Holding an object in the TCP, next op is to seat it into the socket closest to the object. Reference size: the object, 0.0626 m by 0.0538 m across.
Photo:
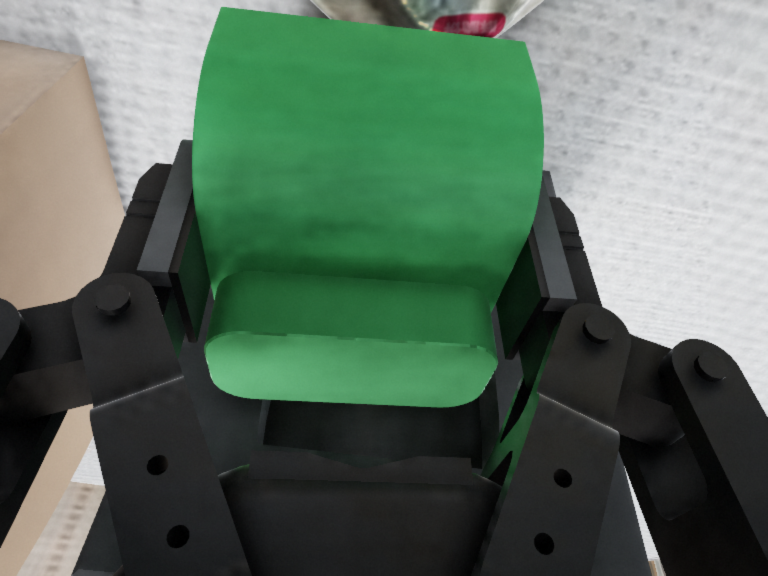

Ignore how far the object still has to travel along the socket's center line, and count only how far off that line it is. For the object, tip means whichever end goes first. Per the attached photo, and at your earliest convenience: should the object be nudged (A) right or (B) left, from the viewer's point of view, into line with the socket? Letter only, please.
A
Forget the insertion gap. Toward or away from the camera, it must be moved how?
Toward the camera
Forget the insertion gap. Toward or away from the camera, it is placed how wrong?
Too far away from the camera
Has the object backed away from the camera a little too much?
Yes
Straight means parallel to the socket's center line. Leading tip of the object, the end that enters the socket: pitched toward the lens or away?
Away
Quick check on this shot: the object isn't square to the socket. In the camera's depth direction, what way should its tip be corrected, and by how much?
Toward the camera, 5°
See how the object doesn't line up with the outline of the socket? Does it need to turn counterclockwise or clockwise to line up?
clockwise
